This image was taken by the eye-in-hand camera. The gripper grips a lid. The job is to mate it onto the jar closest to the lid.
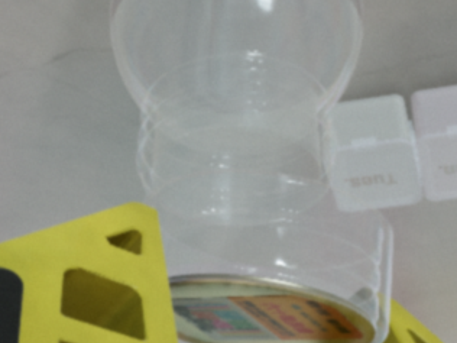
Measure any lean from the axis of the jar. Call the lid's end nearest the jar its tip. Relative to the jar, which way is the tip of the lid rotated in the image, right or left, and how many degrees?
Right, 8 degrees
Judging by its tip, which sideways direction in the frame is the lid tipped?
Right
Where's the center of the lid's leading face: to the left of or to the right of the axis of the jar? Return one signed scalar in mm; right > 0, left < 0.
4.8
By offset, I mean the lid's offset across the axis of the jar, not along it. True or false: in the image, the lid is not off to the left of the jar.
True
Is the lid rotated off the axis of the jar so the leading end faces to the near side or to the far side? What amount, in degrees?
6 deg to the near side
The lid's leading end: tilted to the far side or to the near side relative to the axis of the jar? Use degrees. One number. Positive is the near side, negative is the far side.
6
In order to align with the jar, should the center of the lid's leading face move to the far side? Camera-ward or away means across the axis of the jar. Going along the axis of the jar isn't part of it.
yes
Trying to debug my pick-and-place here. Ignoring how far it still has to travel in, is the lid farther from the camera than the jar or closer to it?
Closer
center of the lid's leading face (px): (266, 225)
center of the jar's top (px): (236, 180)
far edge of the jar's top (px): (238, 227)
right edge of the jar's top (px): (332, 179)
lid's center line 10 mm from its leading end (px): (258, 289)
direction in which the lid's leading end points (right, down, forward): [0.12, -0.80, 0.59]
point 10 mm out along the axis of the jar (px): (236, 233)
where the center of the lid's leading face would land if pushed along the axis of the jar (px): (264, 143)
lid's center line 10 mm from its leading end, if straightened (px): (268, 287)
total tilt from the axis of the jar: 10 deg
